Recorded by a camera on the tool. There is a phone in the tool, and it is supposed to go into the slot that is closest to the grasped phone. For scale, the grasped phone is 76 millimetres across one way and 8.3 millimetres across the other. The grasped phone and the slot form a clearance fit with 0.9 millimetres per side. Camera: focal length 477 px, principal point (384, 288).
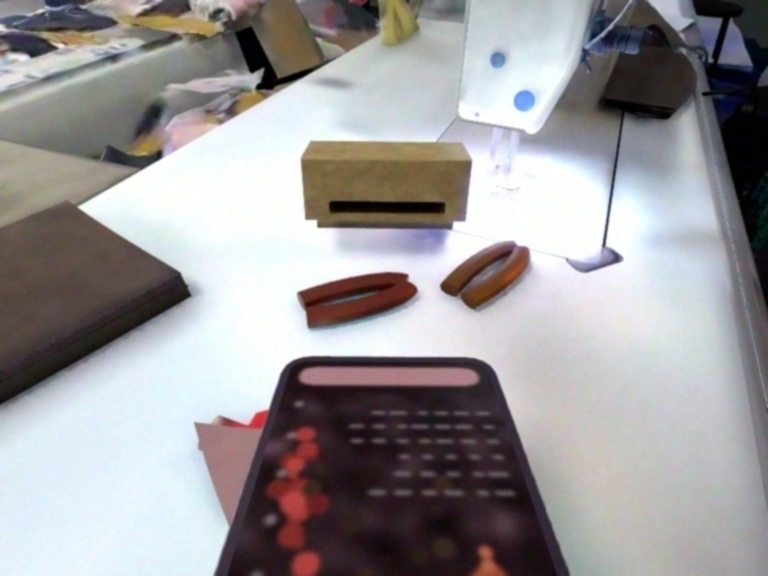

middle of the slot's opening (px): (387, 208)
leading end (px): (388, 363)
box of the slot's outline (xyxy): [329, 201, 445, 216]
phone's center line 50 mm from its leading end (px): (390, 466)
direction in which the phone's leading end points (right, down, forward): [0.00, -0.42, 0.91]
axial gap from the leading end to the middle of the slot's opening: 16.37 cm
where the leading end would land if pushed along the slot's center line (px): (387, 208)

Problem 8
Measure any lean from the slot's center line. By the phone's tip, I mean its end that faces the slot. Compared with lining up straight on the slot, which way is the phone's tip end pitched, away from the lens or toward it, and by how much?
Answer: Away from the lens, 4.7°

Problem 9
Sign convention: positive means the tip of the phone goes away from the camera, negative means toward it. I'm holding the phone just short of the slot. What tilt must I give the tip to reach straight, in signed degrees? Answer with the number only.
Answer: -4.7

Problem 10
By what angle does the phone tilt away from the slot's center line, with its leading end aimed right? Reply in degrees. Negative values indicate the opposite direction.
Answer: -0.3

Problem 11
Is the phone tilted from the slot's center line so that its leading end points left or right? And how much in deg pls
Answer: left, 0.3 degrees

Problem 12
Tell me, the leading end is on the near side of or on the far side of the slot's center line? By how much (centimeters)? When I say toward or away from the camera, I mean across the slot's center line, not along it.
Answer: near side, 0.04 cm

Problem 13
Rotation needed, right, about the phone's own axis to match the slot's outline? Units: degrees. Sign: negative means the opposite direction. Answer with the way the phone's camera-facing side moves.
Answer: 0.1
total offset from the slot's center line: 0.04 cm
